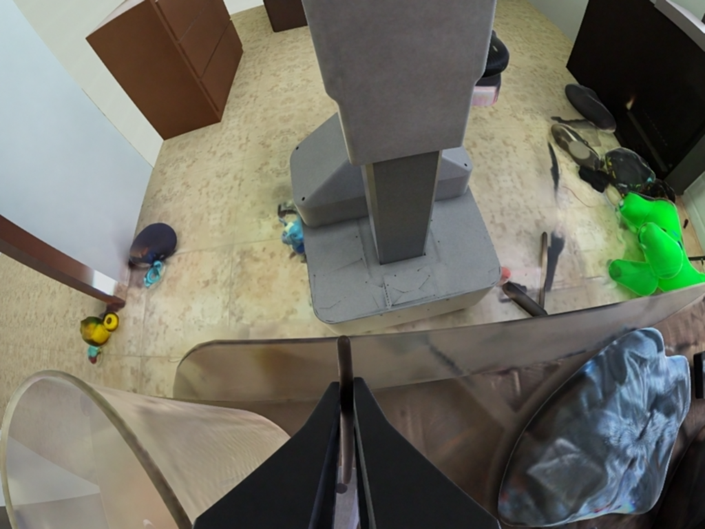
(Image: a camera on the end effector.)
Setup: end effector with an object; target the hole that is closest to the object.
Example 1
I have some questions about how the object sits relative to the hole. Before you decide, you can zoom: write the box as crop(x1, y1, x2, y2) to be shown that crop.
crop(300, 429, 400, 529)
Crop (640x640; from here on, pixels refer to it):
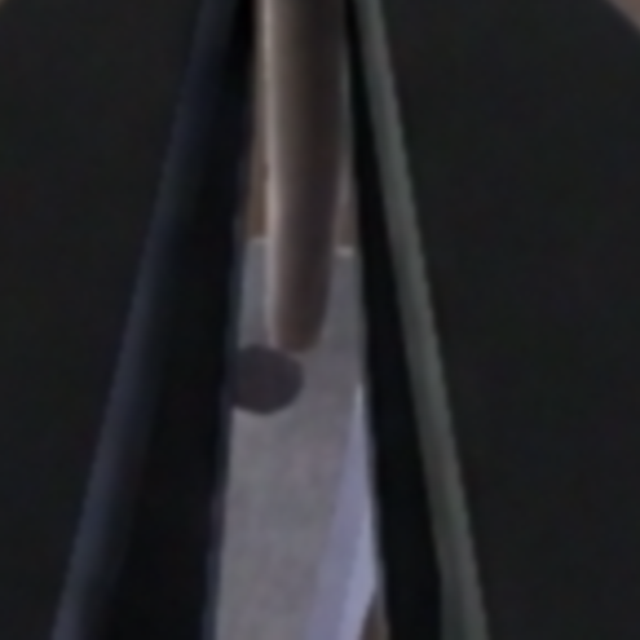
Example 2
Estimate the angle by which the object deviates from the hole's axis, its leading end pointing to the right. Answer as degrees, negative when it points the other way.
-3
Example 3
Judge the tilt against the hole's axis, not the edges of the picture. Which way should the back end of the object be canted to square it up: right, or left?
It should be canted left.
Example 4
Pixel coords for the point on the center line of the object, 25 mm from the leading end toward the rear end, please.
[294, 201]
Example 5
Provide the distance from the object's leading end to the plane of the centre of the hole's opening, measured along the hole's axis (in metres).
0.0014 m
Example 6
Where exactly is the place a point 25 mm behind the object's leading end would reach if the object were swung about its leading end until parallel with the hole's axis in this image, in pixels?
[274, 195]
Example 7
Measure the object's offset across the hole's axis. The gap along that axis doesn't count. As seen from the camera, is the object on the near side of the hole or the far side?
far
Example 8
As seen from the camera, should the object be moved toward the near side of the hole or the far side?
near
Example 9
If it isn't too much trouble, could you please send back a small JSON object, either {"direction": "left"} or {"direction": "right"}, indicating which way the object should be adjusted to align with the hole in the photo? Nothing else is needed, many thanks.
{"direction": "left"}
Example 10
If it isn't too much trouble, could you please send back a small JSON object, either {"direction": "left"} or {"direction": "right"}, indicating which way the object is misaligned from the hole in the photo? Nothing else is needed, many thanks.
{"direction": "right"}
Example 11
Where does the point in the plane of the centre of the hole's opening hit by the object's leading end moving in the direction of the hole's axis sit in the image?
[299, 346]
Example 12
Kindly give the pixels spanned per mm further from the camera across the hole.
10.2
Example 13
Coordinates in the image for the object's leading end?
[297, 339]
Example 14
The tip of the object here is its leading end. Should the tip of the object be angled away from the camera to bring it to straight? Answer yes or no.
no
